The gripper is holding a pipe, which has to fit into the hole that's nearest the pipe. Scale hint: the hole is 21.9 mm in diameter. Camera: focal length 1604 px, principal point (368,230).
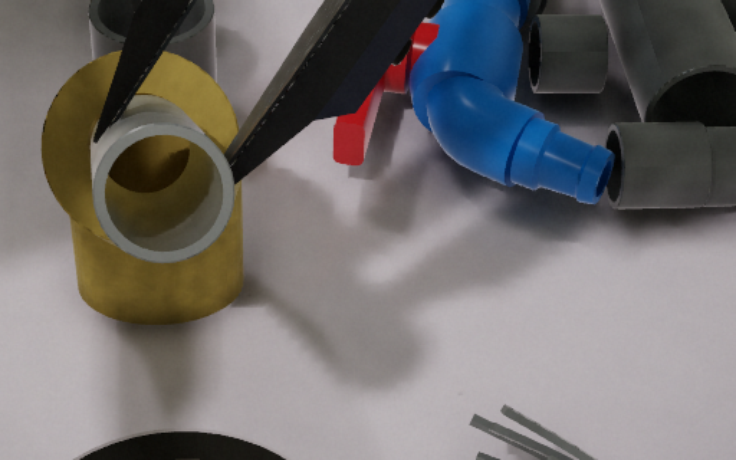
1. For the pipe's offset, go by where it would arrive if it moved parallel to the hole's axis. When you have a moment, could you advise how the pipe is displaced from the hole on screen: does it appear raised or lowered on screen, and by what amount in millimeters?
Lowered, 1.8 mm
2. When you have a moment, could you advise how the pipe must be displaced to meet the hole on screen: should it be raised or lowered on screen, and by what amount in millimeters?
Raised, 1.8 mm
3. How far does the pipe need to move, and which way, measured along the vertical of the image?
1.8 mm toward the top
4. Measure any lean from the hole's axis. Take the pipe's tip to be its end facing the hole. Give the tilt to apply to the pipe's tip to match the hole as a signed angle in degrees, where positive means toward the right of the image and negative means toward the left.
+6°
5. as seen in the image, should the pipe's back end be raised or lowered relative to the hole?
it should be raised.
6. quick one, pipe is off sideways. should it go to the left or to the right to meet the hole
to the left
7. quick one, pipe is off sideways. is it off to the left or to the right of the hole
to the right
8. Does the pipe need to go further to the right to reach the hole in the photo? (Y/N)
N
